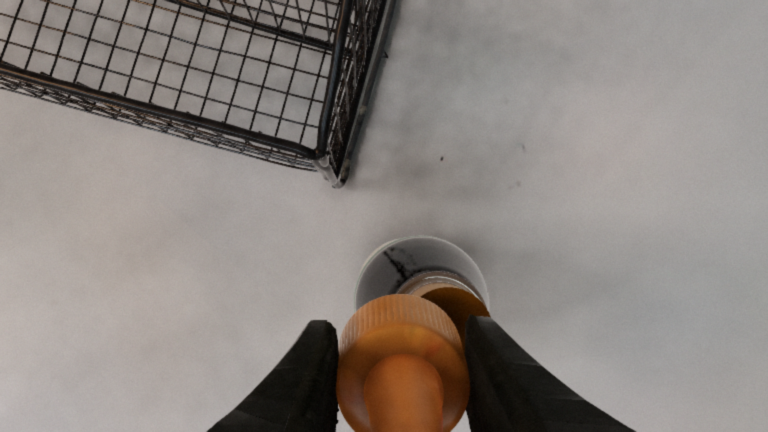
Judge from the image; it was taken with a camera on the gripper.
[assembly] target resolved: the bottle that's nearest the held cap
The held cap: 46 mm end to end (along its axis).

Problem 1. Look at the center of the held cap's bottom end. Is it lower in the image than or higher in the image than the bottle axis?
Lower
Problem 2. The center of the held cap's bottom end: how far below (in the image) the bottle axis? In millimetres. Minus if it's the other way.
3.2
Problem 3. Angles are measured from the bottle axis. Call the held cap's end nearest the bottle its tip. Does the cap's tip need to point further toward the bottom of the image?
Yes
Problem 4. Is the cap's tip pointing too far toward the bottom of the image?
No
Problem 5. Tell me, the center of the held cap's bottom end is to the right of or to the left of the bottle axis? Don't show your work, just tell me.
Left
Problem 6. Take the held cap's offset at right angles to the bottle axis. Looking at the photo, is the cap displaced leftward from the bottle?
Yes
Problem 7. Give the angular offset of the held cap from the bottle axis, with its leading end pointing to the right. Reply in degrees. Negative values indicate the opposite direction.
1
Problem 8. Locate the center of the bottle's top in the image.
(448, 333)
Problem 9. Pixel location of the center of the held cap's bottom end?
(399, 352)
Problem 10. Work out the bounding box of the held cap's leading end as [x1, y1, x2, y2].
[338, 293, 460, 409]
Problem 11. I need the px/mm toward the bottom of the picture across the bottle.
3.7
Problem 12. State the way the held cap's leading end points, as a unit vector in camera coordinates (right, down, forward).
[-0.01, -0.14, 0.99]
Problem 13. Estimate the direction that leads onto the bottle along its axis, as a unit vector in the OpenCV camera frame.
[-0.03, 0.06, 1.00]
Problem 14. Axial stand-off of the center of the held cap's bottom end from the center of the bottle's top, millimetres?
Unclear when looking along the axis: probably 0 to 15 mm. A side view would help.
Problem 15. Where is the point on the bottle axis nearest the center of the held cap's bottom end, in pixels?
(453, 339)
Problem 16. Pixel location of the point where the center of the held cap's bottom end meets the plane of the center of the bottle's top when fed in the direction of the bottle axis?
(397, 345)
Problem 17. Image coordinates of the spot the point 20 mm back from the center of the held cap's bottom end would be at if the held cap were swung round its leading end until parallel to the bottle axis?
(405, 372)
